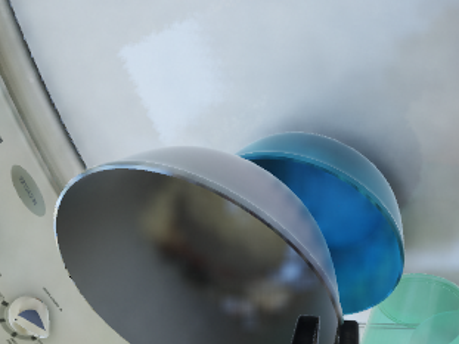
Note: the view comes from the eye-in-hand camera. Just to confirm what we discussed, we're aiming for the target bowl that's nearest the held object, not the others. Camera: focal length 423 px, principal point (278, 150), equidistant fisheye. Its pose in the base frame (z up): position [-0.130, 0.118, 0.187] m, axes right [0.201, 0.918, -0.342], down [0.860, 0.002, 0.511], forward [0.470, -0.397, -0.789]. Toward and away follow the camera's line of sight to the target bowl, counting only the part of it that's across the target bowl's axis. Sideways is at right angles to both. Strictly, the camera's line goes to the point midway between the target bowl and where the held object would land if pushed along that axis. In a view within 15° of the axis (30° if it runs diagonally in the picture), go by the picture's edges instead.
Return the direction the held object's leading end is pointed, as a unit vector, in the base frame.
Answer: [0.07, -0.08, -0.99]

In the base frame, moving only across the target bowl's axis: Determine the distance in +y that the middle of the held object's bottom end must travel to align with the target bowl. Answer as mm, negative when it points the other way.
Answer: 19.6

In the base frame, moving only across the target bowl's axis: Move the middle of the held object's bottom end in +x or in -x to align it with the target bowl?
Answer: +x

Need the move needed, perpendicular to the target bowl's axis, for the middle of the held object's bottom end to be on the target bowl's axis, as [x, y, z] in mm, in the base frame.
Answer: [28.1, 19.6, 0.0]

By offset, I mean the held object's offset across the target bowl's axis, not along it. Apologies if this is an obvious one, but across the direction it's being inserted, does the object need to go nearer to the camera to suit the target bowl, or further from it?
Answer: further

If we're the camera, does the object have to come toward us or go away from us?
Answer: away from us

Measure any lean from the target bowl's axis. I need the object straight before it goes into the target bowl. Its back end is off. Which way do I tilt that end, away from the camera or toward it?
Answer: Away from the camera.

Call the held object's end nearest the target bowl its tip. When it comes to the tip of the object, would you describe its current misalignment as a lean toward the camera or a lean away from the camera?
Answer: Away

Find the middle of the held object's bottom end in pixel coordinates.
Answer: (230, 224)

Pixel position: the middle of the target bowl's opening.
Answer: (293, 247)

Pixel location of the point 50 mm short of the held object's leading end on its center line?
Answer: (180, 301)

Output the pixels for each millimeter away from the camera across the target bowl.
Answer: 1.3

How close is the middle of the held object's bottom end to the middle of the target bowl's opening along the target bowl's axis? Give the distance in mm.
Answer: 17.3 mm

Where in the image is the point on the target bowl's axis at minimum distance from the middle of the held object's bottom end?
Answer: (282, 272)

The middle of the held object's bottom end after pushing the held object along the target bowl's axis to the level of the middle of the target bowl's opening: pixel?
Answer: (245, 201)

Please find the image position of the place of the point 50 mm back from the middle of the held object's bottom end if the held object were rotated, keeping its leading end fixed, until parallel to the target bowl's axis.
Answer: (175, 306)
